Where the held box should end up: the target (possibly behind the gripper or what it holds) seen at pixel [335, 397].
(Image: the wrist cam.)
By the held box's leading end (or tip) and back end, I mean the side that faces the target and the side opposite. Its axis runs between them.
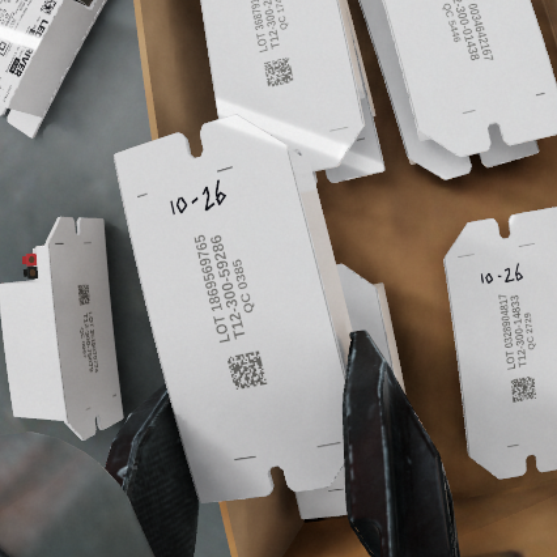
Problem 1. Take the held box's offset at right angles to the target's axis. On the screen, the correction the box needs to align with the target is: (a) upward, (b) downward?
(b) downward
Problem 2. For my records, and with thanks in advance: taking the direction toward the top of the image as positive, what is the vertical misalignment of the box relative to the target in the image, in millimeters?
+35.1 mm
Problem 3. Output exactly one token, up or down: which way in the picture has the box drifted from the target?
up
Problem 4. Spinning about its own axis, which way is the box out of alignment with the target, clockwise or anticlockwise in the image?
It's out anticlockwise.
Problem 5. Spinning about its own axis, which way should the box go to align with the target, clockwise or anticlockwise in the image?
It should go clockwise.
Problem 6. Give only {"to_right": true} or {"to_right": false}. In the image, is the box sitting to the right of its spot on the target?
{"to_right": false}
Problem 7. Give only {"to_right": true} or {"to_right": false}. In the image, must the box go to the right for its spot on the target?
{"to_right": true}
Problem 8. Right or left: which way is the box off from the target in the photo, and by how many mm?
Left, 12.0 mm
